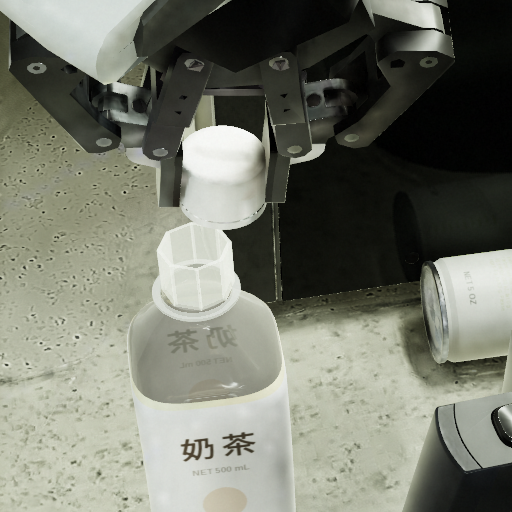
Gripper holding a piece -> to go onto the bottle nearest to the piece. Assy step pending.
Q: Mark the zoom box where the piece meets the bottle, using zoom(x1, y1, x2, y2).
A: zoom(100, 100, 310, 310)
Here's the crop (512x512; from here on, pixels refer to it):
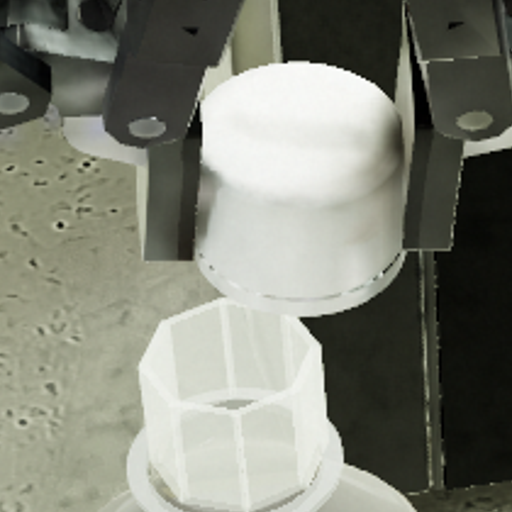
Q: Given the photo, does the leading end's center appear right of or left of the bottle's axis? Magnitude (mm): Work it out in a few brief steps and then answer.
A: Leading end at (299, 244), bottle at (230, 355)
Gap along the axis ≈ 8.7 mm
Pushed straight on, it lands at (302, 289)
Its miss has a component of 77.8 px right
Scale that way ≈ 6.84 px/mm
Offset = 77.8 / 6.84 = 11.4 mm
So: Right, 11.4 mm
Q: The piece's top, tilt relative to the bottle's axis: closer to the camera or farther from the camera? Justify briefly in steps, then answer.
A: If it were straight, the piece would be seen about 50° from end-on
It's seen about 48° from end-on
Its top leans 50 - 48 = 2° closer to the camera, so its leading end points farther from the camera
So: Closer
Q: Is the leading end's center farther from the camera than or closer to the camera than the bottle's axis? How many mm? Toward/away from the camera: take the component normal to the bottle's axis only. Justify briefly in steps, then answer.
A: Leading end at (299, 244), bottle at (230, 355)
Gap along the axis ≈ 8.7 mm
Pushed straight on, it lands at (302, 289)
Its miss has a component of 59.6 px farther from the camera
Scale that way ≈ 4.47 px/mm
Offset = 59.6 / 4.47 = 13.3 mm
So: Farther, 13.3 mm
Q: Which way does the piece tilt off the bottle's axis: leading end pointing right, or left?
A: Left
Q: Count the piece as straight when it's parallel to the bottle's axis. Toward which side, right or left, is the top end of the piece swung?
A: right
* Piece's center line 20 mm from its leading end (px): (298, 140)
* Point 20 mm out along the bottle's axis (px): (220, 249)
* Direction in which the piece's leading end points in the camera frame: [-0.01, 0.72, 0.70]
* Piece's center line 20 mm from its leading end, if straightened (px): (291, 136)
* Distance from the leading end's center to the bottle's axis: 17.5 mm
